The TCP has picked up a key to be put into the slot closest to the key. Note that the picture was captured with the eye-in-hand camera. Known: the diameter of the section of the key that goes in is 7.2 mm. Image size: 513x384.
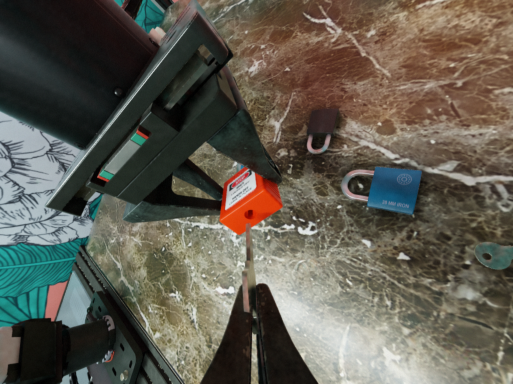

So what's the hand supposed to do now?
Shift the key 2 mm right. Then slide it straight in.
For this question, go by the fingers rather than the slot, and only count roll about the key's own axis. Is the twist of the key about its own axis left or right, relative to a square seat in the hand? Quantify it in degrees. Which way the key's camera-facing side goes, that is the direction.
Can't tell exactly from this view: probably between 31° left and 2° left. I'd look again from closer, or from another side.
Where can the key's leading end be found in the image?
(248, 224)
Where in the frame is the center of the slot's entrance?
(250, 214)
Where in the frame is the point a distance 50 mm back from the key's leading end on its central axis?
(251, 312)
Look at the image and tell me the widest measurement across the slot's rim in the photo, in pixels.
13 px
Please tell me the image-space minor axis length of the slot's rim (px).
10 px
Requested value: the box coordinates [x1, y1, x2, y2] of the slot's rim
[244, 209, 257, 219]
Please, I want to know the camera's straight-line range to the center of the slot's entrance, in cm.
12.8 cm
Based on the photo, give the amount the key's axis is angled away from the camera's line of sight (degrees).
45°
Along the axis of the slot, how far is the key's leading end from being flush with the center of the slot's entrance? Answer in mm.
9 mm
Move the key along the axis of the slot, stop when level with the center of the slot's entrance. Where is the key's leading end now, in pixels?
(248, 214)
